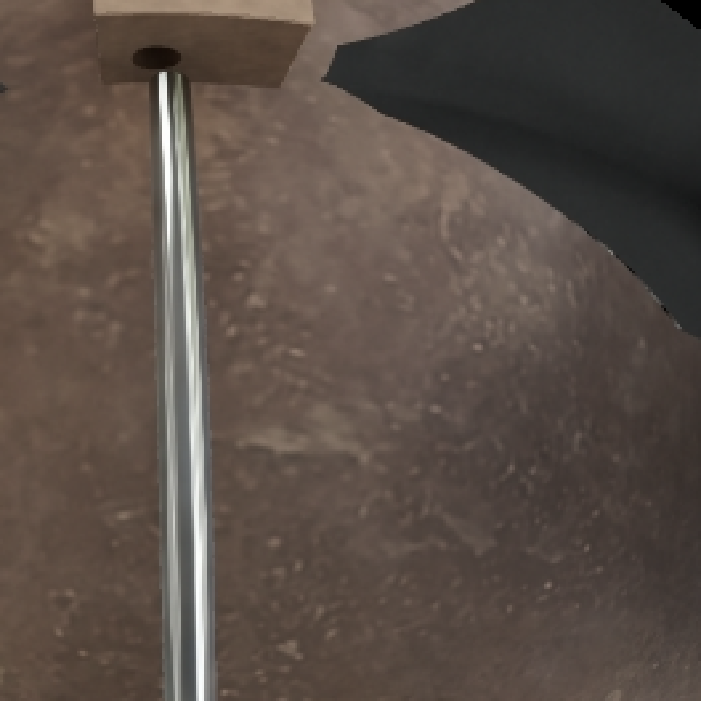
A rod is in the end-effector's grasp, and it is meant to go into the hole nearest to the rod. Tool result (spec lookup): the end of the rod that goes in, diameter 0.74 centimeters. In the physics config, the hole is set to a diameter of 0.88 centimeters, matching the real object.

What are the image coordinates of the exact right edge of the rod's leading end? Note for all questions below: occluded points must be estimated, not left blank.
(190, 80)

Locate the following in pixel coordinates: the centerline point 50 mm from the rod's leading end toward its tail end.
(179, 291)

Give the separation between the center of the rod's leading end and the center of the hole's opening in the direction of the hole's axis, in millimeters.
4.9 mm

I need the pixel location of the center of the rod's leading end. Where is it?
(169, 80)

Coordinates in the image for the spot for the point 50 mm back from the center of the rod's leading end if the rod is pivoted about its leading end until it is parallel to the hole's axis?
(179, 317)

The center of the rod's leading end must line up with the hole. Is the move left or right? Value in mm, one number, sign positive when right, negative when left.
-2.1

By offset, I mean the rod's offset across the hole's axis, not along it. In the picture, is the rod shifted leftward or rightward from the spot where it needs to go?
It's shifted rightward.

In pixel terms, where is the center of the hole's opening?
(156, 58)

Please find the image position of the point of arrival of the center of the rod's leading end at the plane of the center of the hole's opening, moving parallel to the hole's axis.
(168, 61)

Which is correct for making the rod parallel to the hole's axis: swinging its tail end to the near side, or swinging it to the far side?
far side

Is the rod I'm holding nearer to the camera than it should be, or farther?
It's farther than it should be.

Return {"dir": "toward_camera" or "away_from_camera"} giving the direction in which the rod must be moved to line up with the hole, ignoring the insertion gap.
{"dir": "toward_camera"}

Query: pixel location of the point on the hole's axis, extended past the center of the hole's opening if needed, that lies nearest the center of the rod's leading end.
(157, 76)

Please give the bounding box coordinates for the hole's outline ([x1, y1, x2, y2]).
[131, 46, 181, 69]

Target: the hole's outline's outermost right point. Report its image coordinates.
(181, 57)
